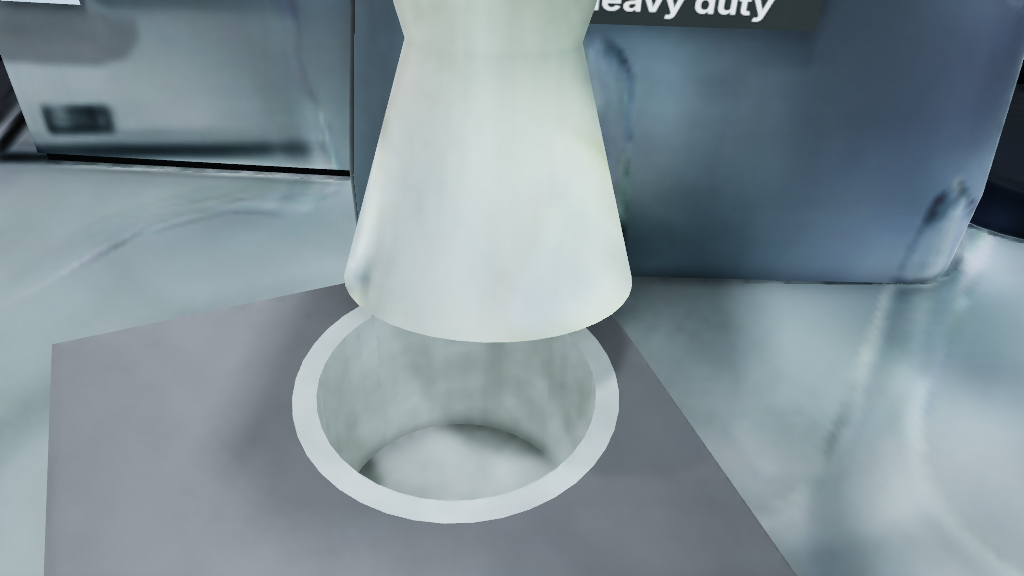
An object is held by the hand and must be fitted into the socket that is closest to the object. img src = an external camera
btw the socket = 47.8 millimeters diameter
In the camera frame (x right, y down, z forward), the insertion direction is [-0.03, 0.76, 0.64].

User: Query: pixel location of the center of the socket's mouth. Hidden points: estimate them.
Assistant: (457, 384)
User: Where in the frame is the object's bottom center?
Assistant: (489, 270)
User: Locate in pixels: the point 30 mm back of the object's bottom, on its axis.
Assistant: (493, 75)
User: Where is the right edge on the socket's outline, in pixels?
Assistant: (595, 384)
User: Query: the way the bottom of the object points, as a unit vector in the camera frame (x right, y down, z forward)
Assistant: [-0.03, 0.89, 0.45]
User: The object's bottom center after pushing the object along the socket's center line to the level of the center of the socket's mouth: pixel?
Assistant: (486, 382)
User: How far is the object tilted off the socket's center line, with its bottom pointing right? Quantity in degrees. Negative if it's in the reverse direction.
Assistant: 0
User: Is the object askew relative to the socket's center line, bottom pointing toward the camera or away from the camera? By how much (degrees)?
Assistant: Toward, 14°
